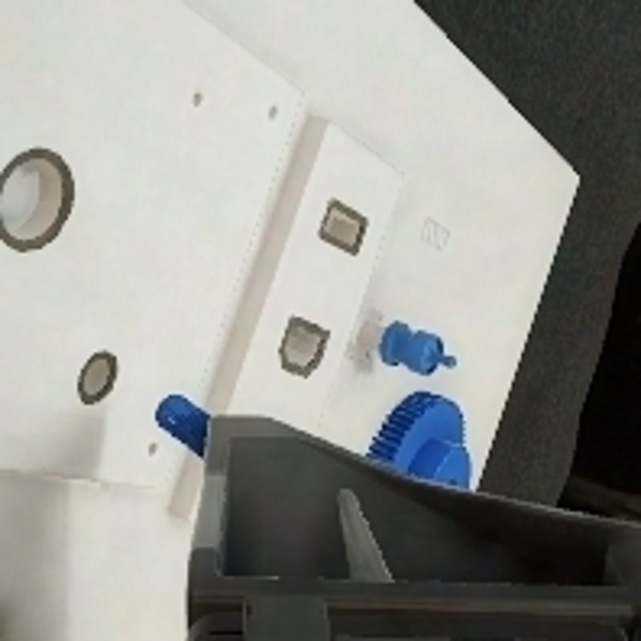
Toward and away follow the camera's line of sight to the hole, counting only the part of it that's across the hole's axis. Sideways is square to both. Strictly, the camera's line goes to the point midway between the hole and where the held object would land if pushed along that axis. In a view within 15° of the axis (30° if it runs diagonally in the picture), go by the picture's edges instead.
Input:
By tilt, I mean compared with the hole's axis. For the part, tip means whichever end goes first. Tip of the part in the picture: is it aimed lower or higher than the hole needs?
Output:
higher
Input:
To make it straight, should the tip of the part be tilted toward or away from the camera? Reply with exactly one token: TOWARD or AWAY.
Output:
TOWARD
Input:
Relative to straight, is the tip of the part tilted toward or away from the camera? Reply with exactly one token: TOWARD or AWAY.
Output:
AWAY
